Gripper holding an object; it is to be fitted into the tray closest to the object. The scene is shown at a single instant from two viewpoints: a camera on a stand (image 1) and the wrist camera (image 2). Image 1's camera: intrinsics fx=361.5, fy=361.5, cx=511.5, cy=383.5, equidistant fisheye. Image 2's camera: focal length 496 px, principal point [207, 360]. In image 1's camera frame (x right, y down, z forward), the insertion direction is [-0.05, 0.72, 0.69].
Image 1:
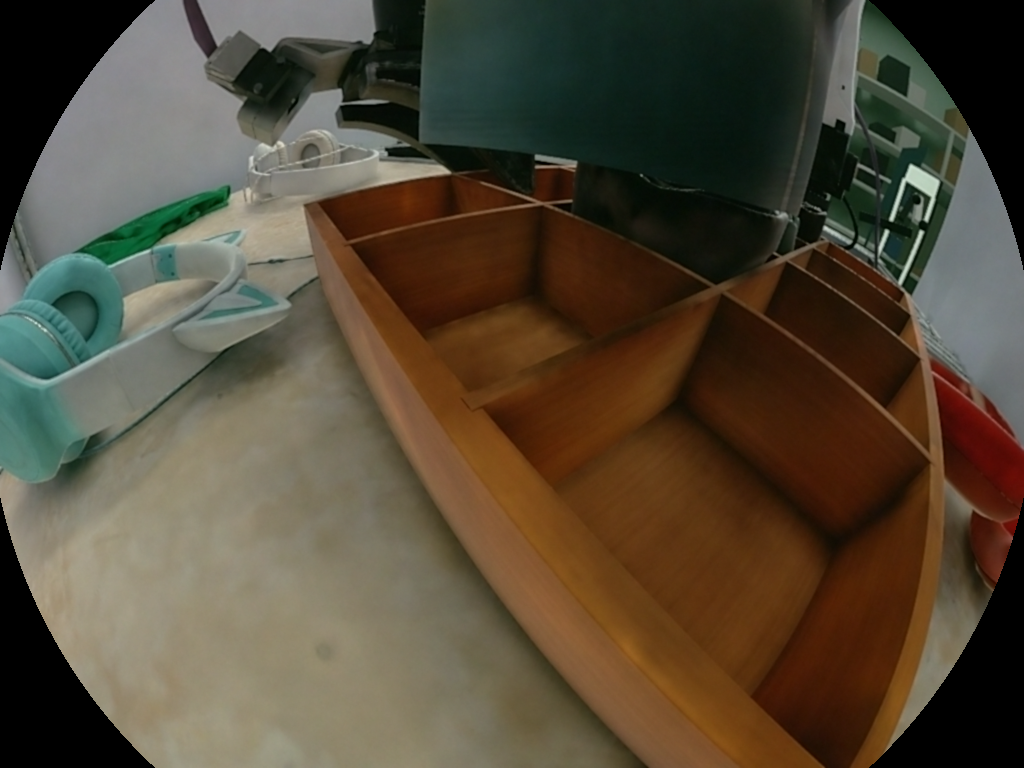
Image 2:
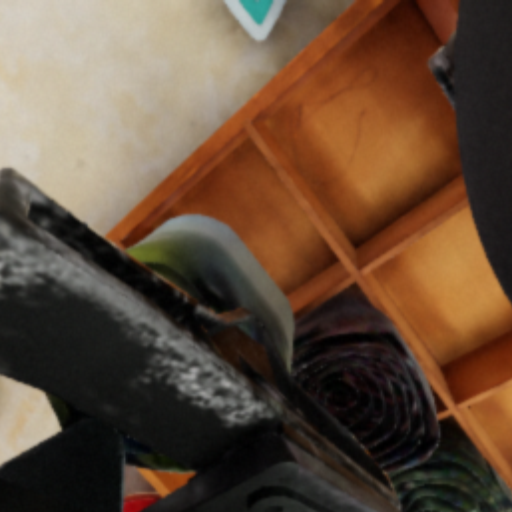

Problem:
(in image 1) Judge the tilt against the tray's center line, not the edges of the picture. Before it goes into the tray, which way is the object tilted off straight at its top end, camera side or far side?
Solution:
Far side
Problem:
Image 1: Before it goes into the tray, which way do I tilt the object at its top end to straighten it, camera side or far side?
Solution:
Camera side
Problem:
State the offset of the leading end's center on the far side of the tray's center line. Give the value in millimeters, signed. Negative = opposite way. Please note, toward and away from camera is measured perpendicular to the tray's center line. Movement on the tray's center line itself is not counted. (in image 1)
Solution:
-9
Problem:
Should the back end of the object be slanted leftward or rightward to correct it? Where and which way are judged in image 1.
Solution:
It should be slanted leftward.
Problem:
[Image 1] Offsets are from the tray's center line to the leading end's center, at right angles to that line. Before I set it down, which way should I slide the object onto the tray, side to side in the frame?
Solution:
Left
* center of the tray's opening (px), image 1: [523, 254]
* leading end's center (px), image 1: [619, 160]
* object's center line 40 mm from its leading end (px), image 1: [641, 5]
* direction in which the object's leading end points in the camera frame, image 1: [-0.09, 0.76, 0.64]
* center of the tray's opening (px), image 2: [230, 257]
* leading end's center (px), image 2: [192, 317]
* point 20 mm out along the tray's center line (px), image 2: [222, 267]
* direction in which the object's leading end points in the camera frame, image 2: [0.18, -0.45, 0.88]
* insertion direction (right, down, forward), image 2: [0.24, -0.41, 0.88]
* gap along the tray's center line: 32 mm
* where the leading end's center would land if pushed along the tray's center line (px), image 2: [208, 296]
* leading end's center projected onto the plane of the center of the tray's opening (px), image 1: [598, 279]
